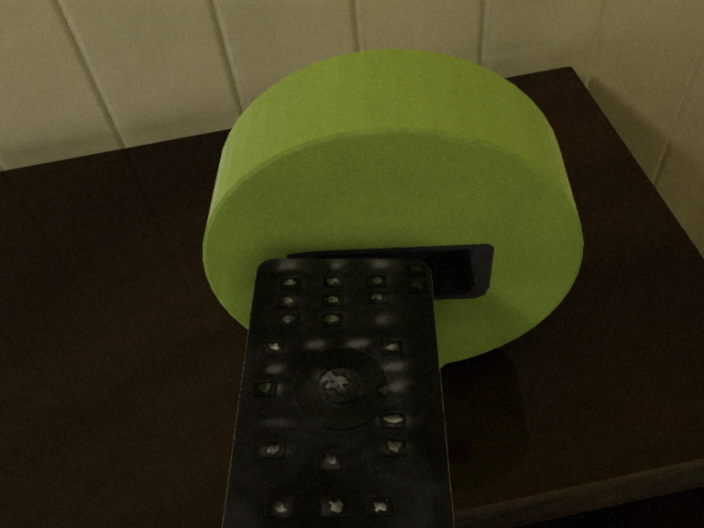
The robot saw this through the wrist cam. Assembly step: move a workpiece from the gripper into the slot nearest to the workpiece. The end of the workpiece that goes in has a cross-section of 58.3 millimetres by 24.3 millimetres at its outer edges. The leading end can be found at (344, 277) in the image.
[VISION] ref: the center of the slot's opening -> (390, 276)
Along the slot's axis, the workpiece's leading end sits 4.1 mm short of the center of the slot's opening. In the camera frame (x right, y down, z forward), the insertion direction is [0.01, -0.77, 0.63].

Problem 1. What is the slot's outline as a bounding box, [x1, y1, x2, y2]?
[302, 248, 477, 300]

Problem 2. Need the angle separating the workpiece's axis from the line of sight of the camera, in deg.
51°

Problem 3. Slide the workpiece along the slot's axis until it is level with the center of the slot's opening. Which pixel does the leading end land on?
(344, 268)

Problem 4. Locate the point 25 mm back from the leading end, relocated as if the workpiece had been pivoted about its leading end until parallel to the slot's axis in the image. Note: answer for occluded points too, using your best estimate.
(342, 338)

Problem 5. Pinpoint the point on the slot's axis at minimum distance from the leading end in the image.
(390, 285)

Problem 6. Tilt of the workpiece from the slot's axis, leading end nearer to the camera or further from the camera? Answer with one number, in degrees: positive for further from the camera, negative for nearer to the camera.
1

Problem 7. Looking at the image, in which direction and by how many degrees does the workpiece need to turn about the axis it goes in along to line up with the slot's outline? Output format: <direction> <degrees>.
counterclockwise 4

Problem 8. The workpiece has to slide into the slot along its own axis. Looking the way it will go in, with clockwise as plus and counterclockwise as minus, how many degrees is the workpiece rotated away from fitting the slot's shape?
+4°

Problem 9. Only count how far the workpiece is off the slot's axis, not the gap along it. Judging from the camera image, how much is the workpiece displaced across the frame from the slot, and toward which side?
16.3 mm toward the left

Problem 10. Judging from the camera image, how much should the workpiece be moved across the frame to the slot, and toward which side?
16.3 mm toward the right

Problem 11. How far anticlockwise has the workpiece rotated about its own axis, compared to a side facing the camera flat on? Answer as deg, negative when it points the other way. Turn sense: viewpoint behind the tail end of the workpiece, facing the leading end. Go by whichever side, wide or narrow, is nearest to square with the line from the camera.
2

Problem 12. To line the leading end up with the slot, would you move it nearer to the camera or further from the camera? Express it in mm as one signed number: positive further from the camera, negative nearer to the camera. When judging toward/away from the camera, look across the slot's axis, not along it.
4.3

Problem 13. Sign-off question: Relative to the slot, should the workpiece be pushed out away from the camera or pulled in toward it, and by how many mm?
Out away from the camera, 4.3 mm
